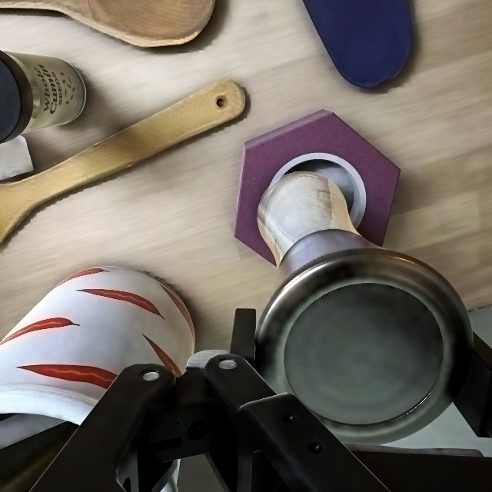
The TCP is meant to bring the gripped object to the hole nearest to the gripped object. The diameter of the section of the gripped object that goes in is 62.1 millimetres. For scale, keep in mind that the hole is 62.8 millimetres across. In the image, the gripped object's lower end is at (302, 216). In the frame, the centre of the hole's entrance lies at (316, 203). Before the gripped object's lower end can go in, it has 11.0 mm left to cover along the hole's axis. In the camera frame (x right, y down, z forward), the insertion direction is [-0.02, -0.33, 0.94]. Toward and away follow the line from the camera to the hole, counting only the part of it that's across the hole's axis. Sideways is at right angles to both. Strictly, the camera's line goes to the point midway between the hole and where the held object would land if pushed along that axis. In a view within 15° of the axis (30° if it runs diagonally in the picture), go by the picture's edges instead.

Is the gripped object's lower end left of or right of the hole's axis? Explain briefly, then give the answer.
Leading end at (302, 216), hole at (316, 203)
Gap along the axis ≈ 11.0 mm
Pushed straight in, it lands at (299, 212)
Its miss has a component of 18.0 px left
Scale that way ≈ 1.43 px/mm
Offset = 18.0 / 1.43 = 12.6 mm
Final answer: left

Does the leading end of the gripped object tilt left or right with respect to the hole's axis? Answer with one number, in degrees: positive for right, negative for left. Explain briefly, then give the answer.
Leading end at (302, 216)
50 mm back along its center line: (310, 235)
If it were straight, that would be at (313, 239)
The difference has a component of 1.0 px left
At about 1.73 px/mm, that's 1.0 / 1.73 = 0.6 mm
Its rear end leans asin(0.6 / 50) = 1° that way, so its leading end points right
Final answer: +1

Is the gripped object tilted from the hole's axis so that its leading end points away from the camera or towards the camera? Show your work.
If it were straight, the gripped object would be seen about 18° from end-on
It's seen about 14° from end-on
Its rear end leans 18 - 14 = 4° towards the camera, so its leading end points away from the camera
Final answer: away

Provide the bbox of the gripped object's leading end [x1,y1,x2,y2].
[257, 170, 347, 259]

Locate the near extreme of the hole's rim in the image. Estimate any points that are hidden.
(293, 166)

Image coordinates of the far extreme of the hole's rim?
(337, 239)

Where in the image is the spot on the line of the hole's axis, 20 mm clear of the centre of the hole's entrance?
(321, 211)

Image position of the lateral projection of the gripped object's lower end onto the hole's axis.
(318, 207)

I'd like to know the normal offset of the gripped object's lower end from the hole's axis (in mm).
12.6 mm
